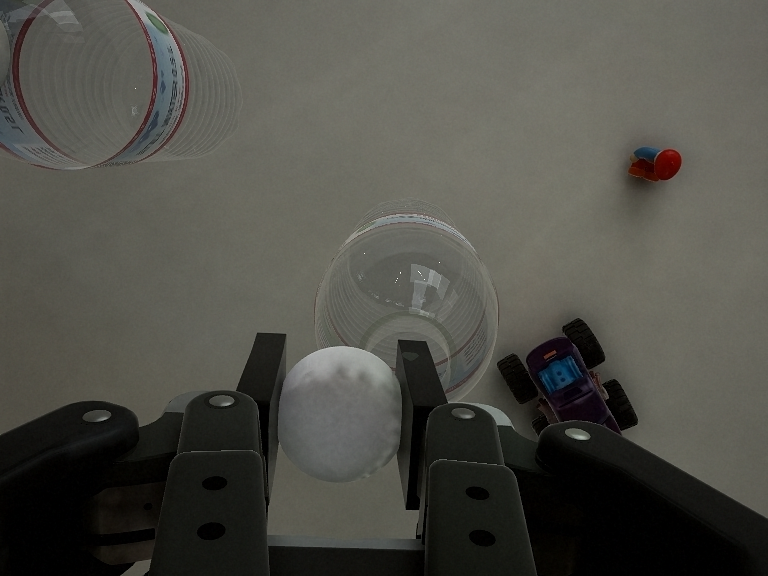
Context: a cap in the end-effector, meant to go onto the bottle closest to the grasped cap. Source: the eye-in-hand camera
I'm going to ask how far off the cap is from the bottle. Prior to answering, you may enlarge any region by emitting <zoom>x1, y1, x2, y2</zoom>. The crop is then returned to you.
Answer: <zoom>120, 196, 500, 576</zoom>
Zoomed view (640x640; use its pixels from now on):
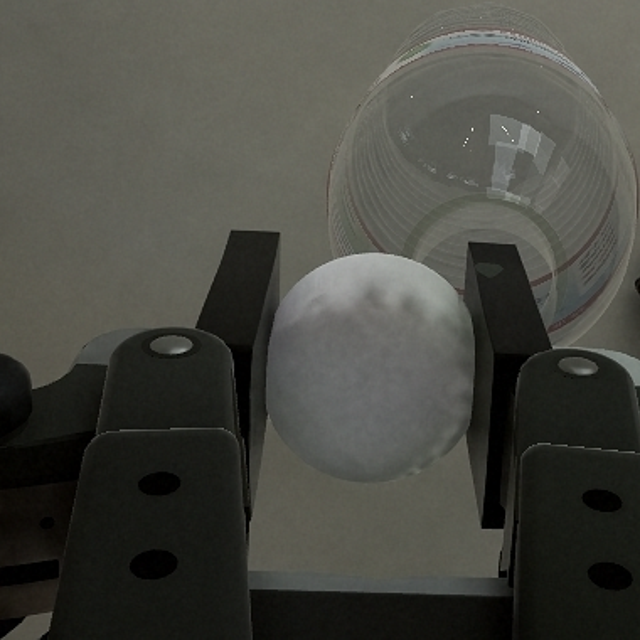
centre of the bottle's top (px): (484, 297)
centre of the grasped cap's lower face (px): (372, 352)
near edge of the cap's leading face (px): (379, 251)
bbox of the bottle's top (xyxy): [410, 228, 556, 366]
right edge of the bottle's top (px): (557, 303)
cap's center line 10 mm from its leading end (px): (372, 383)
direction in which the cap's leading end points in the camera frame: [-0.06, -0.22, 0.97]
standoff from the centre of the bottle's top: 21.7 mm
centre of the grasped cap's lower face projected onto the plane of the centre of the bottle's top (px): (384, 296)
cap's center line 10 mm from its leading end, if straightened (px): (366, 383)
